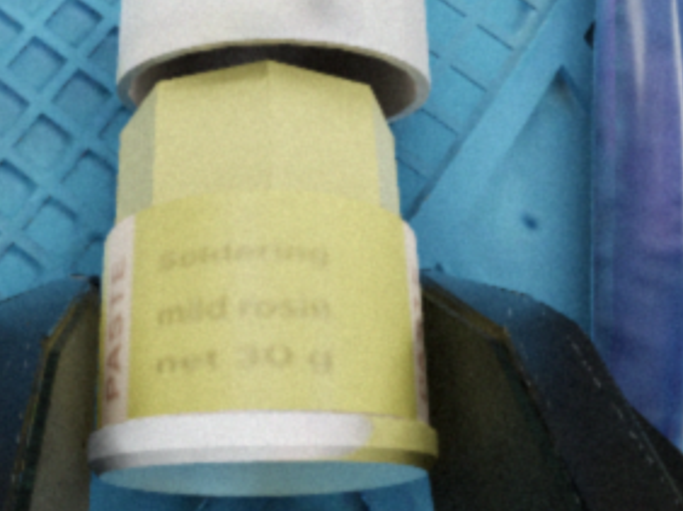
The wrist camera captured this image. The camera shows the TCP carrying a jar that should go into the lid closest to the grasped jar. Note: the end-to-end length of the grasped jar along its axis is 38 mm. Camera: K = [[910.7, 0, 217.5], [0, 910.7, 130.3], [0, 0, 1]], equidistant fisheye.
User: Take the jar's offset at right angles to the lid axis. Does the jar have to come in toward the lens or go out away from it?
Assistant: in
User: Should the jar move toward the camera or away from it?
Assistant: toward
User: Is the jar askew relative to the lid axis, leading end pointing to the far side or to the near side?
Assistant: far side
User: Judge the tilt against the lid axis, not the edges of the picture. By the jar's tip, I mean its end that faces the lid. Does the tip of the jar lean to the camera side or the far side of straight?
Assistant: It leans to the far side, by 12°.
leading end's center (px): (258,133)
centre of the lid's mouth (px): (273,97)
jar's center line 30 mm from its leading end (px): (262,400)
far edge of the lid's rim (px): (272,137)
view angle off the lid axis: 72 degrees
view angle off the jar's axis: 62 degrees
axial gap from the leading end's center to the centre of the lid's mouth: 0.0035 m
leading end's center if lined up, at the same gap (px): (273,127)
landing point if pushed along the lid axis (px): (258,104)
